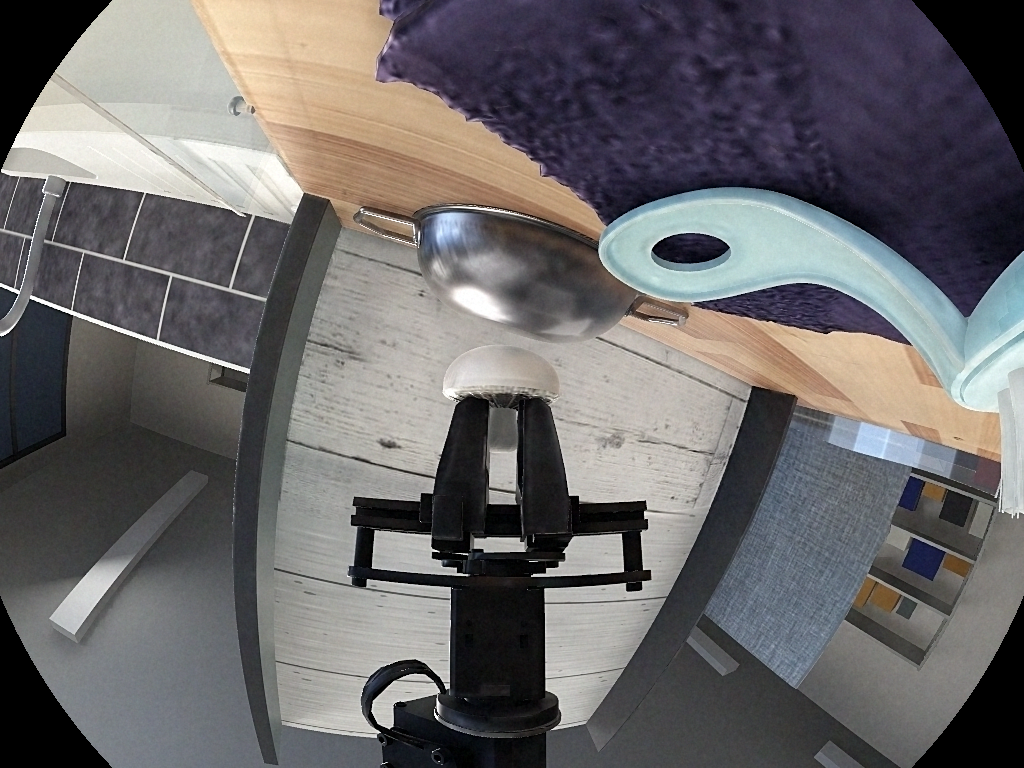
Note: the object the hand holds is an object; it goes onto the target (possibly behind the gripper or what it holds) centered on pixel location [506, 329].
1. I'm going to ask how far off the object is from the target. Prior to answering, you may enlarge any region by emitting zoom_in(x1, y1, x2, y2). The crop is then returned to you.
zoom_in(430, 270, 650, 490)
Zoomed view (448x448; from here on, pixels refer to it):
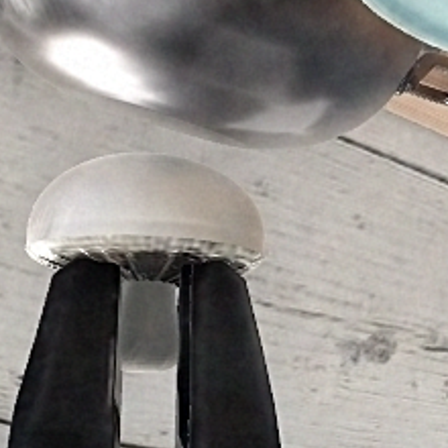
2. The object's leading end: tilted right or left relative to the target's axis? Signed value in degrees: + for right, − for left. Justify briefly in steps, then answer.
Leading end at (151, 164)
30 mm back along its center line: (142, 318)
If it were straight, that would be at (107, 310)
The difference has a component of 35.0 px right
At about 5.2 px/mm, that's 35.0 / 5.2 = 6.7 mm
Its rear end leans asin(6.7 / 30) = 13° that way, so its leading end points left
So: -13
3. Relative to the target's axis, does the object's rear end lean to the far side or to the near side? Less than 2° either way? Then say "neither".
Near side
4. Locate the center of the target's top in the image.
(155, 121)
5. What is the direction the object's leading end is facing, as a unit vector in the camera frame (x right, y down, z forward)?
[0.05, -0.98, 0.19]
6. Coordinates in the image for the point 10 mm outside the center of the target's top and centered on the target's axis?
(139, 170)
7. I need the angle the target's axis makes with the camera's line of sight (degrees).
86
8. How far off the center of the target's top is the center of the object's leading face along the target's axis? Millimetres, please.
8.2 mm
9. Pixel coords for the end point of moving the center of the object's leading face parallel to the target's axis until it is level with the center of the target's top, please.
(164, 123)
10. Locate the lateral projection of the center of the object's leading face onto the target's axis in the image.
(142, 161)
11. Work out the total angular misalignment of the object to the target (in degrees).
20
